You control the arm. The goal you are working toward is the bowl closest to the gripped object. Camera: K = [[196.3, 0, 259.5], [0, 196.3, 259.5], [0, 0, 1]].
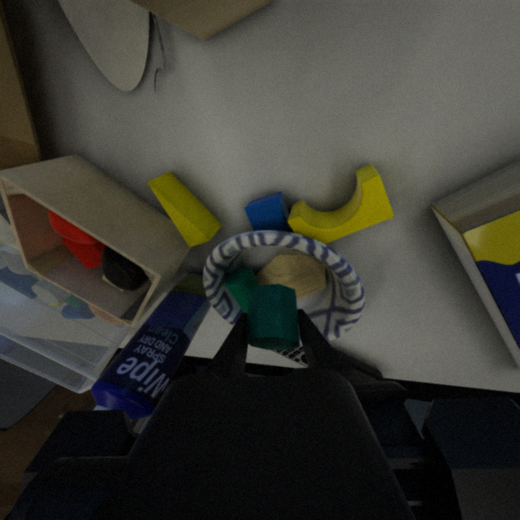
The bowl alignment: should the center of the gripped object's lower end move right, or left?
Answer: right

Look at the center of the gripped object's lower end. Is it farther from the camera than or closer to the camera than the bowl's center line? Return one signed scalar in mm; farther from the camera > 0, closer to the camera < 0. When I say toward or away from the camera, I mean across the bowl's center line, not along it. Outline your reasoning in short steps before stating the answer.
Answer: Leading end at (273, 294), bowl at (274, 302)
Gap along the axis ≈ 9.2 mm
Pushed straight in, it lands at (274, 287)
Its miss has a component of 15.1 px closer to the camera
Scale that way ≈ 0.72 px/mm
Offset = 15.1 / 0.72 = 21.0 mm
=> -21.0

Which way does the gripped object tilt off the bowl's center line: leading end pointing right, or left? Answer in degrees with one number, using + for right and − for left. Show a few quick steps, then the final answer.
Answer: Leading end at (273, 294)
30 mm back along its center line: (273, 330)
If it were straight, that would be at (265, 325)
The difference has a component of 9.3 px right
At about 1.35 px/mm, that's 9.3 / 1.35 = 6.9 mm
Its tail end leans asin(6.9 / 30) = 13° that way, so its leading end points left
=> -13

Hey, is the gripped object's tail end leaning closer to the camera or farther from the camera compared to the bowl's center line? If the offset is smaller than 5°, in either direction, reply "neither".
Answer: farther

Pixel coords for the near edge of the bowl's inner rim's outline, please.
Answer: (288, 247)

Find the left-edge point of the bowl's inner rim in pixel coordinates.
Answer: (210, 285)

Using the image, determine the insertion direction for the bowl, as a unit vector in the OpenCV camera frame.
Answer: [0.24, -0.61, 0.76]

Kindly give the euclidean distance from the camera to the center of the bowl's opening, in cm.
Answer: 19.1 cm

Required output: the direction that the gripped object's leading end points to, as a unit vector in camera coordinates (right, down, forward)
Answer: [0.03, -0.81, 0.59]
